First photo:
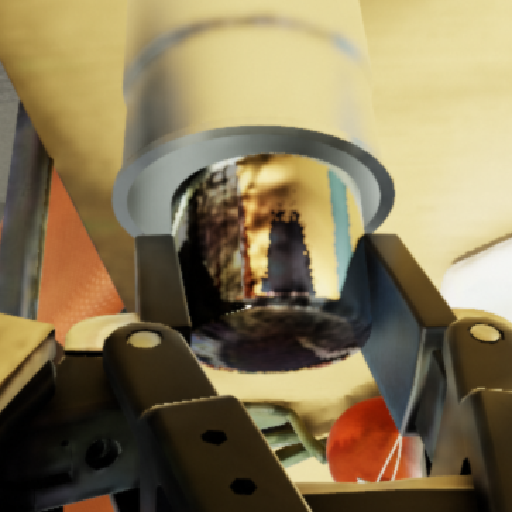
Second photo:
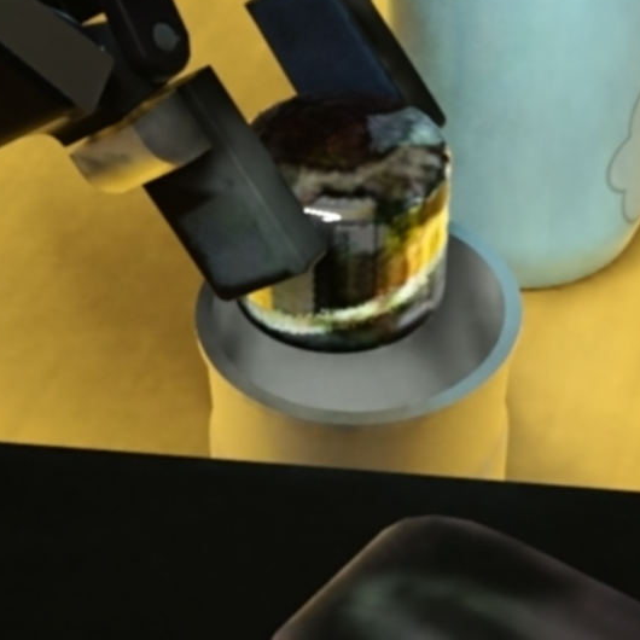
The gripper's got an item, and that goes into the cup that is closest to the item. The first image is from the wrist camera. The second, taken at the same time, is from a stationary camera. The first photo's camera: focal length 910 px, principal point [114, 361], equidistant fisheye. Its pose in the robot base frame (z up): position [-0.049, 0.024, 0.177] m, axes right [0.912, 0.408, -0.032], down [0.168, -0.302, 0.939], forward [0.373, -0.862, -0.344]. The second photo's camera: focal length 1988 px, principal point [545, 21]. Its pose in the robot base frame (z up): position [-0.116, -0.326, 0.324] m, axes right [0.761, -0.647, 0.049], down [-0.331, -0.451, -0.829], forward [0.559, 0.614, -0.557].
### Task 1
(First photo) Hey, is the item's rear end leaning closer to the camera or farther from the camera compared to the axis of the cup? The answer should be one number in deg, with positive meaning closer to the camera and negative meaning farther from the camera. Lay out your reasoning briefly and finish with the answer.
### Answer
If it were straight, the item would be seen about 60° from end-on
It's seen about 60° from end-on
Its rear end leans 60 - 60 = 0°
So: 0
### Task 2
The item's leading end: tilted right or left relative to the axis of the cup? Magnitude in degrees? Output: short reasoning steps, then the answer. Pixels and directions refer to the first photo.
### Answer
Leading end at [265, 201]
30 mm back along its center line: [273, 342]
If it were straight, that would be at [271, 342]
The difference has a component of 1.6 px right
At about 5.41 px/mm, that's 1.6 / 5.41 = 0.3 mm
Its rear end leans asin(0.3 / 30) = 1° that way, so its leading end points left
So: left, 1 deg
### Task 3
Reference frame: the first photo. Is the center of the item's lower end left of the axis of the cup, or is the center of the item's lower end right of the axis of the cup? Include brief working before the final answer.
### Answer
Leading end at [265, 201], cup at [253, 201]
Gap along the axis ≈ 2.7 mm
Pushed straight in, it lands at [265, 189]
Its miss has a component of 12.0 px right
Scale that way ≈ 4.95 px/mm
Offset = 12.0 / 4.95 = 2.4 mm
So: right
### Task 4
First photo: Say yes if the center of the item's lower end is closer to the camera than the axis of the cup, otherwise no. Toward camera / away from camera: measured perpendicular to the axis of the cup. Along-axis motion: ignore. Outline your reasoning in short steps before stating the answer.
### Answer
The first photo: leading end at [265, 201], cup at [253, 201]
The second photo: leading end at [339, 284], cup at [359, 310]
Let g be the gap along the axis, d the offset away from the first photo's camera, and s the offset to the right in the first photo
s ≈ 2.4 mm
In the first photo it looks -0.1 mm out along the axis: 0.86 g + 0.5 d = -0.1
In the second photo it looks -3.7 mm across the axis (right is positive): 0.94 d + 0.35 s = -3.7
Solving: g = 2.7 mm, d = -4.8 mm
So: yes
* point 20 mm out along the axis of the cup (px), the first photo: [256, 290]
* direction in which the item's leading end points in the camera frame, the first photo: [0.02, -0.94, 0.34]
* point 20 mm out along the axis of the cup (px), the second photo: [359, 223]
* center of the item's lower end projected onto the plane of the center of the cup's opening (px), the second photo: [339, 295]
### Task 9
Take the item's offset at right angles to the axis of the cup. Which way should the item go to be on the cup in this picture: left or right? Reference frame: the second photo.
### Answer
right
